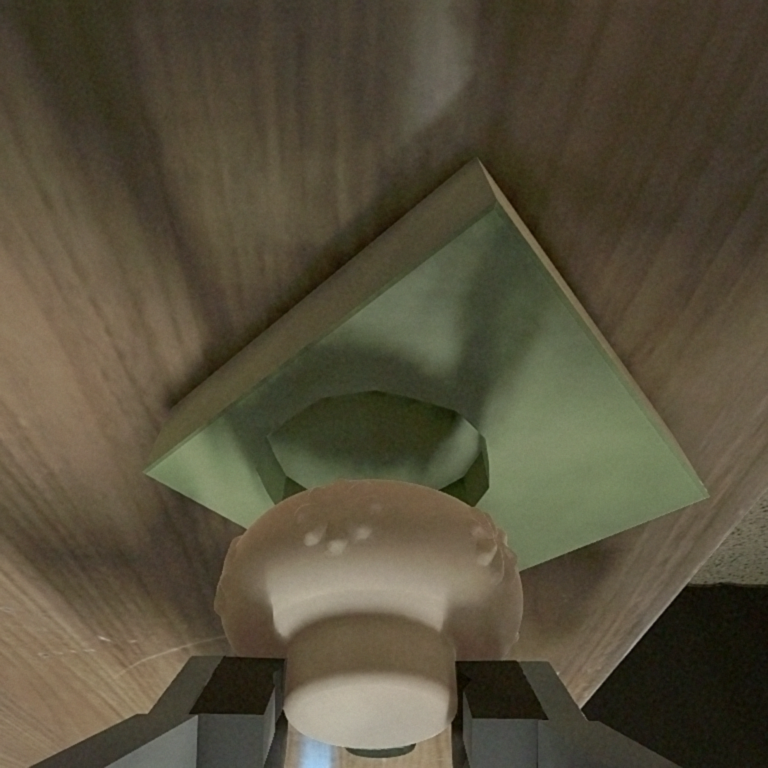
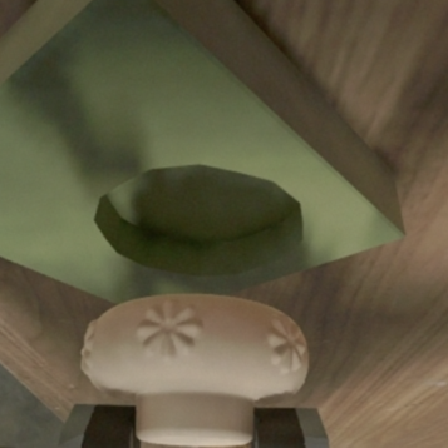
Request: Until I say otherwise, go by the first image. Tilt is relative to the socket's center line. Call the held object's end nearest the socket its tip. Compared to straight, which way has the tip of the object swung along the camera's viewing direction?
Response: Away from the camera
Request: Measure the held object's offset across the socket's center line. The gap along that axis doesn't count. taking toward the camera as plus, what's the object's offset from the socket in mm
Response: +5.2 mm
